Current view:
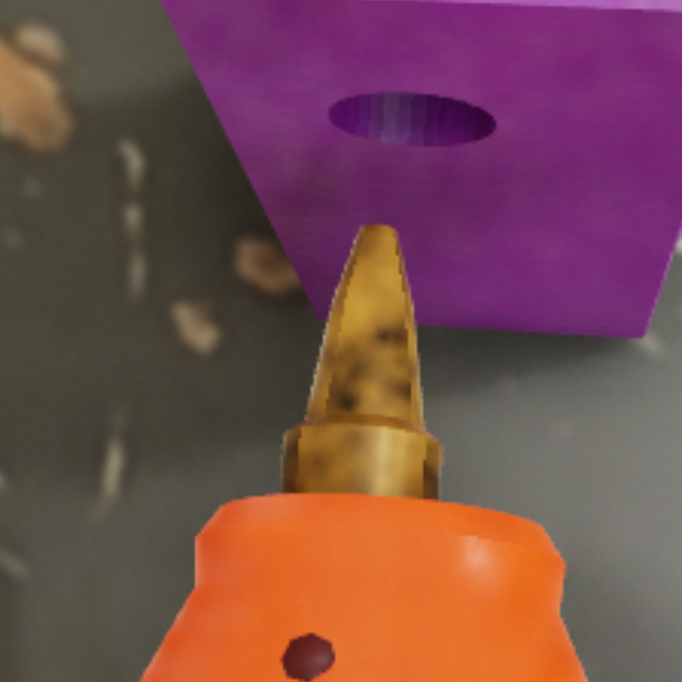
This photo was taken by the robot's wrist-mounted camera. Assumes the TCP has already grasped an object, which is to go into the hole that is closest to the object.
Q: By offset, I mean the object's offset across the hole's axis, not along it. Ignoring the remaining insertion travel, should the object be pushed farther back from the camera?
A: Yes.
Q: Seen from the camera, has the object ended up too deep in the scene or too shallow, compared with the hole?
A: Too shallow
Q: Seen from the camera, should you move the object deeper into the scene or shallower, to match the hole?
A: Deeper
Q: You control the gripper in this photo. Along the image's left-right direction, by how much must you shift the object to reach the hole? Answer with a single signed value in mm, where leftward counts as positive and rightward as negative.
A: -2 mm
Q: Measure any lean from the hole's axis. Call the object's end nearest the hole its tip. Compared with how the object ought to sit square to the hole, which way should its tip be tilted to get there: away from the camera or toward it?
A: Toward it
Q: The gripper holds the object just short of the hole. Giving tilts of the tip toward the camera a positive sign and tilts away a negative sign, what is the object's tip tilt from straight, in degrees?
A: -5°
